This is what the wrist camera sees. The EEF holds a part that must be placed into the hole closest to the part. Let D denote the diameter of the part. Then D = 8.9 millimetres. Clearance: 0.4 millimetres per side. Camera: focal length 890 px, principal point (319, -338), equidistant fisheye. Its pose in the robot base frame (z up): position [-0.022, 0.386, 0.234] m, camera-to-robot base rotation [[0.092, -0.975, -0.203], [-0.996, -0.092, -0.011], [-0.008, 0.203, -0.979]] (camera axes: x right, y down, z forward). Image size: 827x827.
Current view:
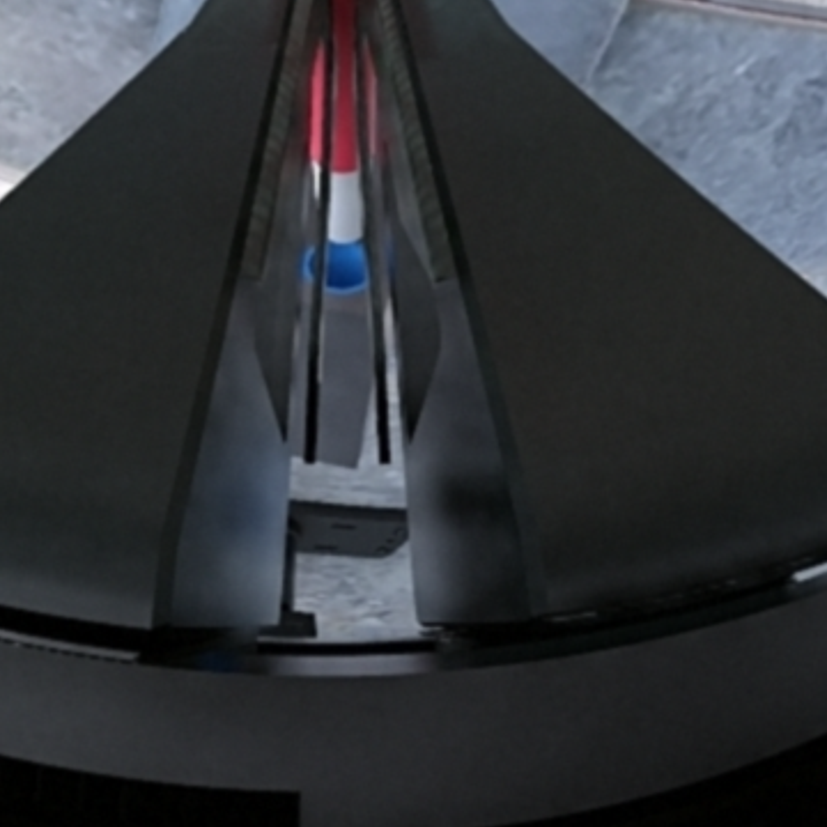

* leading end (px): (343, 226)
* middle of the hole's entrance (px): (340, 265)
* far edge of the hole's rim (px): (342, 243)
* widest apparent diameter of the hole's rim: 64 px
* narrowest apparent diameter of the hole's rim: 45 px
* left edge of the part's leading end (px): (318, 225)
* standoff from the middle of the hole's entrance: 3.2 mm
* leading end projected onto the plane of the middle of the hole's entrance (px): (342, 239)
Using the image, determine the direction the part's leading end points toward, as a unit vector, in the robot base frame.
[-0.98, -0.12, -0.13]
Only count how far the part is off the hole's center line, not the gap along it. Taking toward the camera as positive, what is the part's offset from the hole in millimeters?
-5.8 mm
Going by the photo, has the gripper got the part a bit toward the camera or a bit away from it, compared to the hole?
A bit away from the camera, 5.8 mm.
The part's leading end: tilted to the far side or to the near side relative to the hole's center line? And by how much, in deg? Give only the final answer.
far side, 8 deg
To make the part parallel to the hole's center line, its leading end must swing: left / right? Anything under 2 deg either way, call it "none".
left
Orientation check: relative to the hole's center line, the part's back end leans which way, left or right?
left
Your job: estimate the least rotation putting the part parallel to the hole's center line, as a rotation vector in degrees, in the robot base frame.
[0, 7, -4]
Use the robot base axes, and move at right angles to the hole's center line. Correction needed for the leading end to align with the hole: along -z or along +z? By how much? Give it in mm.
+z, 5.8 mm
